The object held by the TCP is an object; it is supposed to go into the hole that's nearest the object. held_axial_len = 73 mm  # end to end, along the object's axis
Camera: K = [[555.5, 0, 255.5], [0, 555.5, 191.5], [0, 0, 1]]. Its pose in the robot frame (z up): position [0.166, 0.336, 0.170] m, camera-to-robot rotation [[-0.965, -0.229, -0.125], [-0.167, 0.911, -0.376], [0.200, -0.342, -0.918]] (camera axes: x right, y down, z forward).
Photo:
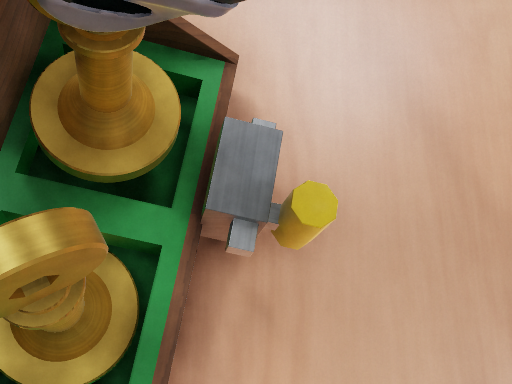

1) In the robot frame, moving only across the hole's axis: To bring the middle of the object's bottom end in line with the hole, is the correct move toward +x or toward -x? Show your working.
Move to the right ≈ 1.8 mm, along [-0.95, -0.33, 0.00]
Move further from the camera ≈ 0.1 mm, along [0.33, -0.95, 0.00]
x: 1.8 × -0.95 + 0.1 × 0.33 = -1.7 mm
Answer: -x
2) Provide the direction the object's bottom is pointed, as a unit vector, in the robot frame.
[0.01, 0.00, -1.00]
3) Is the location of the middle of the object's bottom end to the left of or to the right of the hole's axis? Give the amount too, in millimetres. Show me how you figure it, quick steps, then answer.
Bottom at (107, 117), hole at (115, 123)
Gap along the axis ≈ 4.2 mm
Pushed straight in, it lands at (108, 123)
Its miss has a component of 6.5 px to the left
Scale that way ≈ 3.57 px/mm
Offset = 6.5 / 3.57 = 1.8 mm
Answer: Left, 1.8 mm
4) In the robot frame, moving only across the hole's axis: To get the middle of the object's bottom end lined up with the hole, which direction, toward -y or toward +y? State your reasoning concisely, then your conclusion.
Move to the right ≈ 1.8 mm, along [-0.95, -0.33, 0.00]
Move further from the camera ≈ 0.1 mm, along [0.33, -0.95, 0.00]
y: 1.8 × -0.33 + 0.1 × -0.95 = -0.7 mm
Answer: -y
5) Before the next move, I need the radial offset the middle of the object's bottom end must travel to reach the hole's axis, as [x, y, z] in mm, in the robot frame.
[-1.7, -0.7, 0.0]
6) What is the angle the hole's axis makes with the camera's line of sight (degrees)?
27°
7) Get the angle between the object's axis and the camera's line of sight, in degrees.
28°
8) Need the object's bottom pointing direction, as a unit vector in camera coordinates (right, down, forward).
[-0.22, 0.34, 0.91]
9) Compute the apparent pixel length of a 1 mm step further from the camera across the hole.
3.1
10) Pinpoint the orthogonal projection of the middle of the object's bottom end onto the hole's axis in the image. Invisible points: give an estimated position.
(114, 116)
